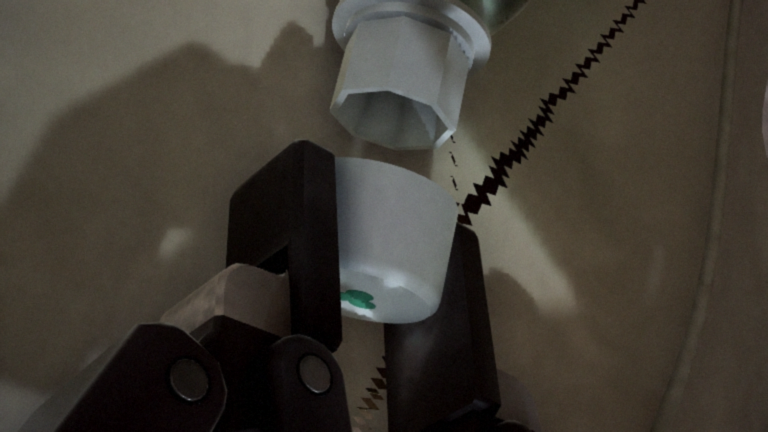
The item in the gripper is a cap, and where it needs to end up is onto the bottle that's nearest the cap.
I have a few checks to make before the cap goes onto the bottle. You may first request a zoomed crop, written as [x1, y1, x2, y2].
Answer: [230, 20, 590, 380]
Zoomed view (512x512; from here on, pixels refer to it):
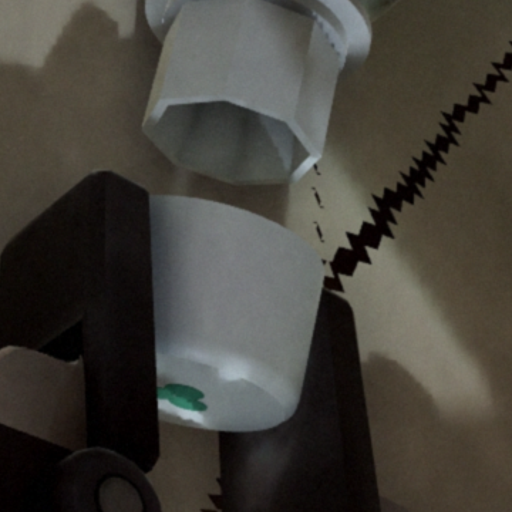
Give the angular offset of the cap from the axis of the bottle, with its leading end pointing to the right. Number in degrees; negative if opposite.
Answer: 0
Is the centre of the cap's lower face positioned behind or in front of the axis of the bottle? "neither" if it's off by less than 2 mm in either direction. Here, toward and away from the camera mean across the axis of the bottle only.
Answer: in front
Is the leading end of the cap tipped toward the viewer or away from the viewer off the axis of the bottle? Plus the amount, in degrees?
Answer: 0 deg
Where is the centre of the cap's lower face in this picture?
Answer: (208, 253)
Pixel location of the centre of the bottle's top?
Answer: (229, 143)
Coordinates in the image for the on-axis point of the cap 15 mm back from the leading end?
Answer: (181, 362)
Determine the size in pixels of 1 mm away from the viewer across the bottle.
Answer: 3.6
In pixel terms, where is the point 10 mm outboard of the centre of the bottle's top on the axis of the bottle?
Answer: (214, 209)
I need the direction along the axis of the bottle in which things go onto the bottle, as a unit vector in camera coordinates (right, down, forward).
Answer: [0.21, -0.90, 0.38]
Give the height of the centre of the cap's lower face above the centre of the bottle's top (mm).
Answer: 17 mm
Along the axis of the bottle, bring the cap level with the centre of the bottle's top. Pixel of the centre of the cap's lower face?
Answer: (235, 135)
